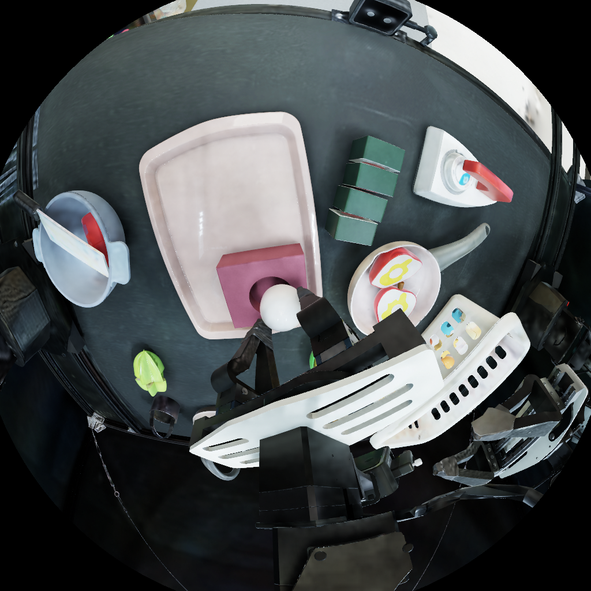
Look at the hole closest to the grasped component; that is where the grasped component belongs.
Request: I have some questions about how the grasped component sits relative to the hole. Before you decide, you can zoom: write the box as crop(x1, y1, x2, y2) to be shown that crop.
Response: crop(230, 240, 350, 360)
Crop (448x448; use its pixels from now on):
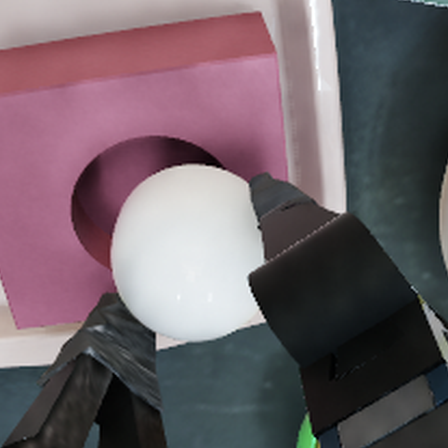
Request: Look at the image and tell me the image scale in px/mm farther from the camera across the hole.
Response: 3.5
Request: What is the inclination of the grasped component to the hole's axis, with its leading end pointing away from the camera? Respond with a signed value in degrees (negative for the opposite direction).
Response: 8
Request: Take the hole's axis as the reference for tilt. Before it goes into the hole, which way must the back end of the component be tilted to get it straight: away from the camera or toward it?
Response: The back end must be tilted 8° away from the camera.
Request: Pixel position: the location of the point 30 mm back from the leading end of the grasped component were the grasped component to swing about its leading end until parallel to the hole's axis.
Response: [205, 318]
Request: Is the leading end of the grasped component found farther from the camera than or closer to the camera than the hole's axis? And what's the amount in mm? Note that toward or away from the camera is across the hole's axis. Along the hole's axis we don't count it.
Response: farther, 4.1 mm
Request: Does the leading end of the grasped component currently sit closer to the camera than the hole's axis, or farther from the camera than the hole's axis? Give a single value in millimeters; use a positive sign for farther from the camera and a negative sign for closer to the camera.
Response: 4.1
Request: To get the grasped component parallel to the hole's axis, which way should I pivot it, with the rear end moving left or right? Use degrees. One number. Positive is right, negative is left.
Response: 7
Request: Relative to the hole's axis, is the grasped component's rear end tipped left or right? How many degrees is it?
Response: left, 7 degrees
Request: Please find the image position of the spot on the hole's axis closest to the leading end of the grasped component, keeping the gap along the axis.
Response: [156, 226]
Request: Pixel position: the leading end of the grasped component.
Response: [197, 238]
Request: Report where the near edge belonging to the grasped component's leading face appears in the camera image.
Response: [195, 162]
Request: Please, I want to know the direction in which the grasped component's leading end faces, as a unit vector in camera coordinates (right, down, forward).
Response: [0.02, -0.40, 0.92]
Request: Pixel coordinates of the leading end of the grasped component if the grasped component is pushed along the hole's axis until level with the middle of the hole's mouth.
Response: [195, 224]
